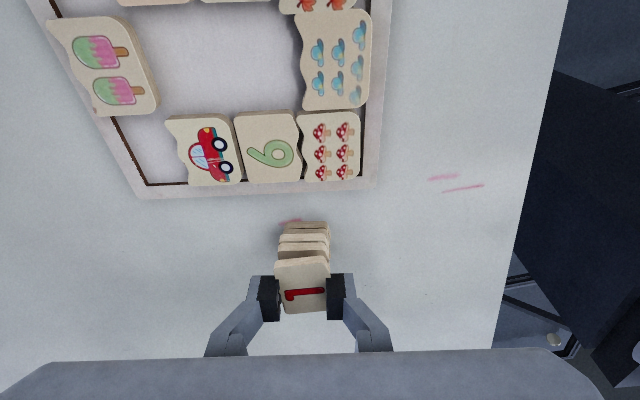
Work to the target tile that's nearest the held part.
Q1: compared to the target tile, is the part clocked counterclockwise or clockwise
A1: counterclockwise
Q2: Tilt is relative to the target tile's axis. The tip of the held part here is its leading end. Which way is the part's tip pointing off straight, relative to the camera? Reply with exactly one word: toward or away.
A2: away
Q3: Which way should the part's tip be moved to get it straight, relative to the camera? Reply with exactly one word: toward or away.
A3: toward
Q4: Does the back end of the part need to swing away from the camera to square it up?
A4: Yes
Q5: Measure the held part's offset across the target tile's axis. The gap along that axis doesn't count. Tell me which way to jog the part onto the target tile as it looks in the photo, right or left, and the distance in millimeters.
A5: Left, 1 millimeter
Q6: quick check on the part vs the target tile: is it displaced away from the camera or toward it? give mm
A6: toward the camera, 4 mm
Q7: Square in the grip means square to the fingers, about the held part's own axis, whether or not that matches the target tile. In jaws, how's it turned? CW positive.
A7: -6°
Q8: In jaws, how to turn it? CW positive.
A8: +6°
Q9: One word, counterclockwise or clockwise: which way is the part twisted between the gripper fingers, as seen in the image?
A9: counterclockwise
